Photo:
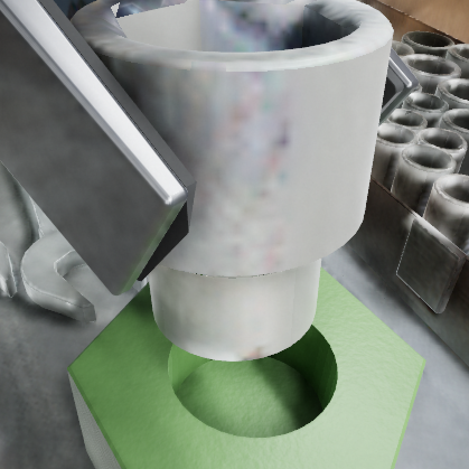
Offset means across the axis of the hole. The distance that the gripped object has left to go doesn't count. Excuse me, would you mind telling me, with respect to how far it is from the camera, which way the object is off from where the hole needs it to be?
Too far from the camera
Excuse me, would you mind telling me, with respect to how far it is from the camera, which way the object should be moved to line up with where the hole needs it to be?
Nearer the camera
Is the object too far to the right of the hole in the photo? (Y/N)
N
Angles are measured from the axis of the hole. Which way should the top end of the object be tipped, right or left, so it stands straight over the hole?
It should be tipped right.
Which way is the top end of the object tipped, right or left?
It's tipped left.
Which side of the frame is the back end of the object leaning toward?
Left
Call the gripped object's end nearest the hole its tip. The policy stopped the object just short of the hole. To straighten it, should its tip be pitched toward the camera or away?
Its tip should be pitched away from the camera.
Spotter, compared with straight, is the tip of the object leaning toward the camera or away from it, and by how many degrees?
Toward the camera, 4°
